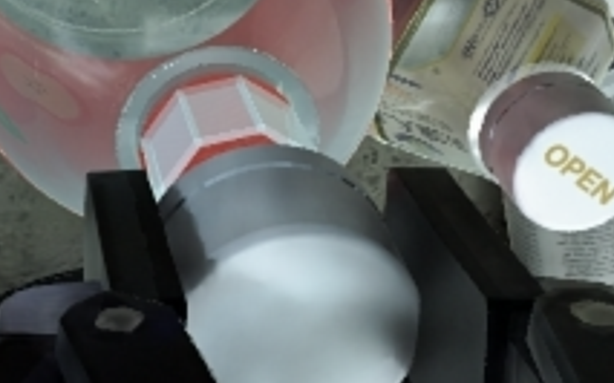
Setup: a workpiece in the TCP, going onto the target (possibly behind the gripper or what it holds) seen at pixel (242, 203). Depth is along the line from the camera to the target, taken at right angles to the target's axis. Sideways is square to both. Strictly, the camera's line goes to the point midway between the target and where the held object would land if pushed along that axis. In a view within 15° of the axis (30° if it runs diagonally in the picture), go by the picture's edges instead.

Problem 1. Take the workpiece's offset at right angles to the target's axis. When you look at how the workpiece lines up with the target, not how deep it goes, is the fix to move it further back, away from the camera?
Yes
